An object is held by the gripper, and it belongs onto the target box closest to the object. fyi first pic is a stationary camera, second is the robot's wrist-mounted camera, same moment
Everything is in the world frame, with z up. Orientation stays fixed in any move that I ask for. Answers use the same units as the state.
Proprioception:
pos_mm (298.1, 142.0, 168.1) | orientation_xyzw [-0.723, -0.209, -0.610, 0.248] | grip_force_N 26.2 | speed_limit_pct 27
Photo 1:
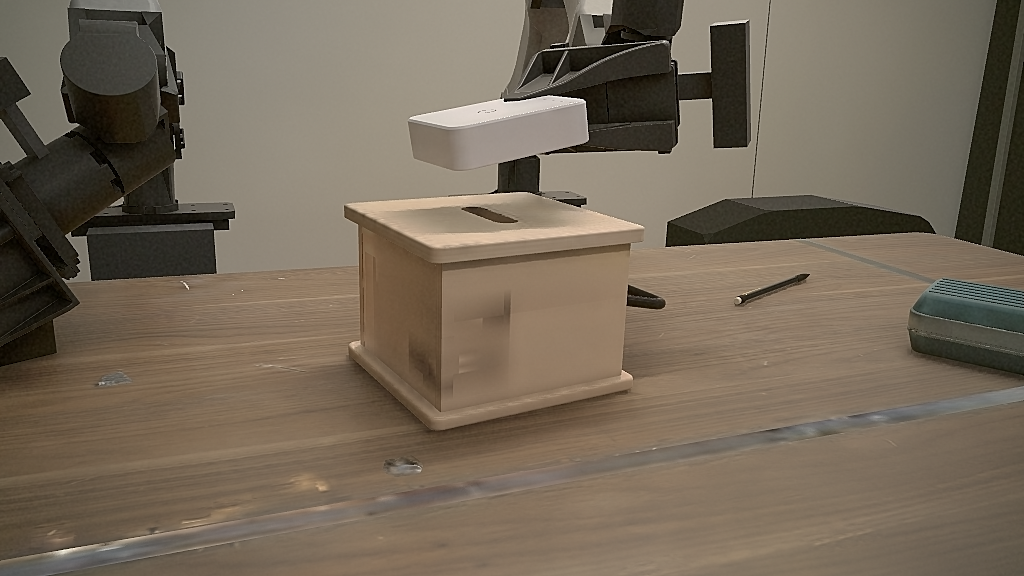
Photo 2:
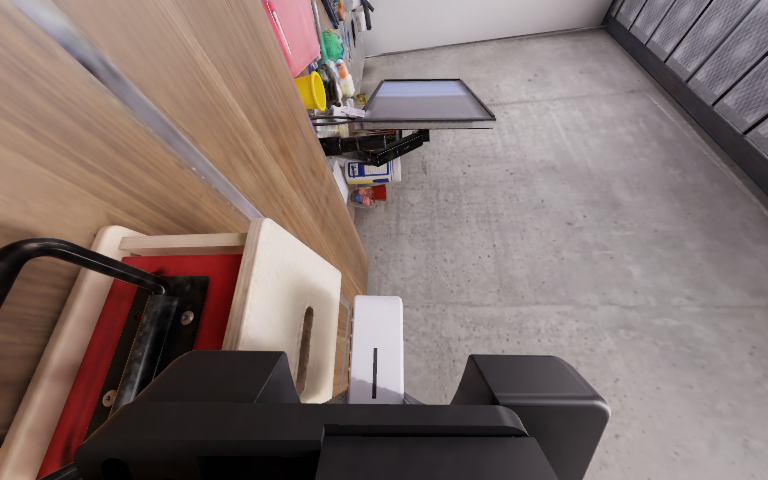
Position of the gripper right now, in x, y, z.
(298.1, 142.0, 168.1)
